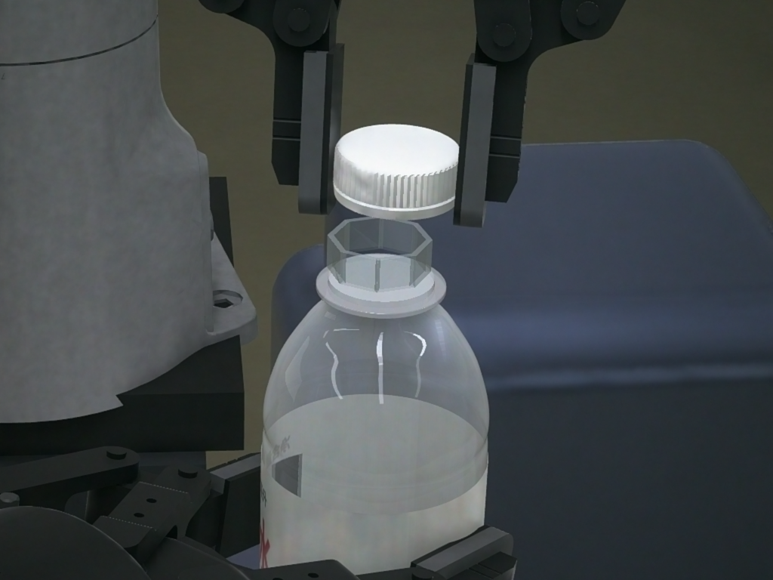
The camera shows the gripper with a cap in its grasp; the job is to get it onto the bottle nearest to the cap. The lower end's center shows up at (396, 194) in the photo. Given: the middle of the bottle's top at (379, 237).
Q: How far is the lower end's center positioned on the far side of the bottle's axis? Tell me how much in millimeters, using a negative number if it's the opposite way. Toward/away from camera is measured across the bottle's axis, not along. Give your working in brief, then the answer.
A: Lower end at (396, 194), bottle at (379, 237)
Gap along the axis ≈ 10.3 mm
Pushed straight on, it lands at (394, 234)
Its miss has a component of 3.7 px further from the camera
Scale that way ≈ 1.87 px/mm
Offset = 3.7 / 1.87 = 2.0 mm
So: 2.0
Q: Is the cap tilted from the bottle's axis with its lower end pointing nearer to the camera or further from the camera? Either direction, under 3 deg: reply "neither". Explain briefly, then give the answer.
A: If it were straight, the cap would be seen about 65° from end-on
It's seen about 66° from end-on
Its top leans 66 - 65 = 1° further from the camera, so its lower end points nearer to the camera
So: neither
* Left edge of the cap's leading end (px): (333, 191)
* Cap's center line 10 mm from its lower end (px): (398, 154)
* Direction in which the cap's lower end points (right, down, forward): [-0.05, 0.89, 0.45]
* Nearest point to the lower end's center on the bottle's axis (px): (381, 197)
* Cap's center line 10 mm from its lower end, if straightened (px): (398, 155)
